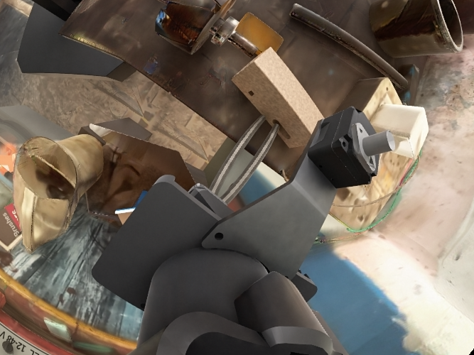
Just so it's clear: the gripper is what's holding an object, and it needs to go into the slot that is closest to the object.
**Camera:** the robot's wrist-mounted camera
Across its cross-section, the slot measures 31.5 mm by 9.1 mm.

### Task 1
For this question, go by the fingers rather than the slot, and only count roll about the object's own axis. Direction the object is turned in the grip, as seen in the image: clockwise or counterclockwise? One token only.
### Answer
counterclockwise

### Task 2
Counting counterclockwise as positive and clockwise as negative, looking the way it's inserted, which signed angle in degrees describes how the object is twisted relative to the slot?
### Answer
26.5°

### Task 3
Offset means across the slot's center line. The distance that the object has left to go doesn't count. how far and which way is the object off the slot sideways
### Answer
16.2 mm left

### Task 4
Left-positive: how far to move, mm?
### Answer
-16.2 mm

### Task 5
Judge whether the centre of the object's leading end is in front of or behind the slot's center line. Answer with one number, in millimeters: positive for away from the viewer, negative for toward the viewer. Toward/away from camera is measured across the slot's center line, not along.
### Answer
-3.2

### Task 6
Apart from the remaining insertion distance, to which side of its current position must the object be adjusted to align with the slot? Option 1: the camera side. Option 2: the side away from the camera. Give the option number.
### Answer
2

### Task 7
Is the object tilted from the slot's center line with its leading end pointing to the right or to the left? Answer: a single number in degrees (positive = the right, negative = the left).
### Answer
-1.5

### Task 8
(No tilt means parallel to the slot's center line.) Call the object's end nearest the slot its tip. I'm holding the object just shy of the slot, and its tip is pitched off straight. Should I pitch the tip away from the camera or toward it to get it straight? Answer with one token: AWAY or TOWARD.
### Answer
TOWARD

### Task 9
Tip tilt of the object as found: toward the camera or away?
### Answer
As found, the tip is tilted 2.1° away from the camera.
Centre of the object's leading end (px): (270, 121)
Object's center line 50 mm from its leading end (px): (248, 152)
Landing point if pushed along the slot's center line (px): (271, 120)
